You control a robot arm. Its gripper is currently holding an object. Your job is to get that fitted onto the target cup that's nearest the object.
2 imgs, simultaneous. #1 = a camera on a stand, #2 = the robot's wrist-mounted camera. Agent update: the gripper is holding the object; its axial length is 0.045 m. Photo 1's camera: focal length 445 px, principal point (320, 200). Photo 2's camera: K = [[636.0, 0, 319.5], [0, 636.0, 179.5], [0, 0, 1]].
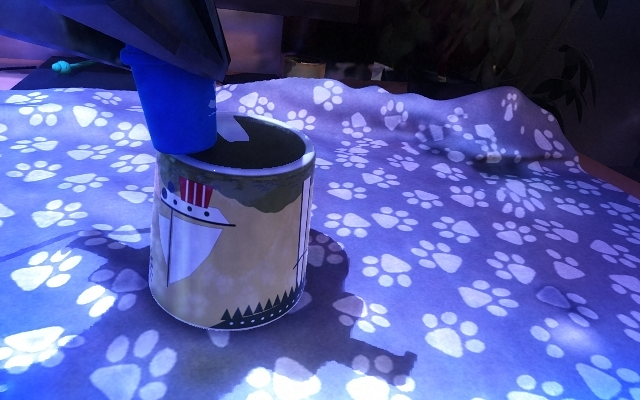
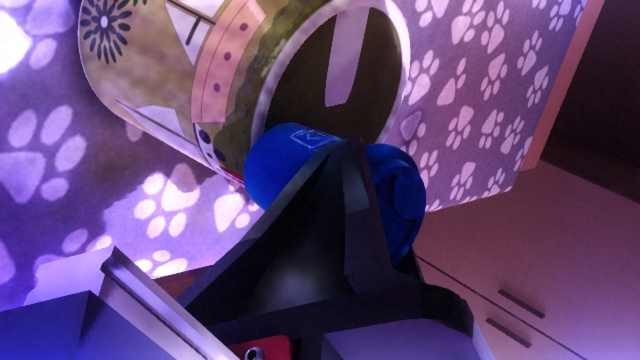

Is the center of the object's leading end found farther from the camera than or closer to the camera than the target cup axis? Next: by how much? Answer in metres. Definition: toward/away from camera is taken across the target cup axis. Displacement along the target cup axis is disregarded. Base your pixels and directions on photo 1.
Closer, 0.020 m

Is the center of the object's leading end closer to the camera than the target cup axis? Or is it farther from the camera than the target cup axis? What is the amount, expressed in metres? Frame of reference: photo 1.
Closer, 0.020 m

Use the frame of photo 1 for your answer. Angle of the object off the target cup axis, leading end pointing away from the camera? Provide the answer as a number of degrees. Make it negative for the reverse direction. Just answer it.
-3.5

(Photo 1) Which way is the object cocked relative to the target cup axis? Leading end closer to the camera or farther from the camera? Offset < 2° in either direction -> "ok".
Closer

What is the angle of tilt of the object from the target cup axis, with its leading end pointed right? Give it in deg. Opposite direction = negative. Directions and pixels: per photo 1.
7.6
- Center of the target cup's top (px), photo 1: (239, 139)
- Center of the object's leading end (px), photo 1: (186, 144)
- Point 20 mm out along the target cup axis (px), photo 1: (240, 100)
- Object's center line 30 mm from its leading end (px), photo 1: (175, 74)
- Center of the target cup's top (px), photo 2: (337, 104)
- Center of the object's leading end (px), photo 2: (278, 164)
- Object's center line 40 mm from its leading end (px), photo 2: (370, 217)
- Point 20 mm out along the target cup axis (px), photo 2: (384, 127)
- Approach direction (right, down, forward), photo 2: [-0.71, -0.42, 0.56]
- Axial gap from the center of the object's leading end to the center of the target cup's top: 0.005 m
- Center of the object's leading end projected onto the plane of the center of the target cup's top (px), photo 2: (268, 158)
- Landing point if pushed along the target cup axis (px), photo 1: (186, 154)

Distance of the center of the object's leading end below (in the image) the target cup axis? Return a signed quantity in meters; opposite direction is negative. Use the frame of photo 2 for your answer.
0.025

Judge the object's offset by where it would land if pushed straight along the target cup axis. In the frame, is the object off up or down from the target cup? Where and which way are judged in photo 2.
down
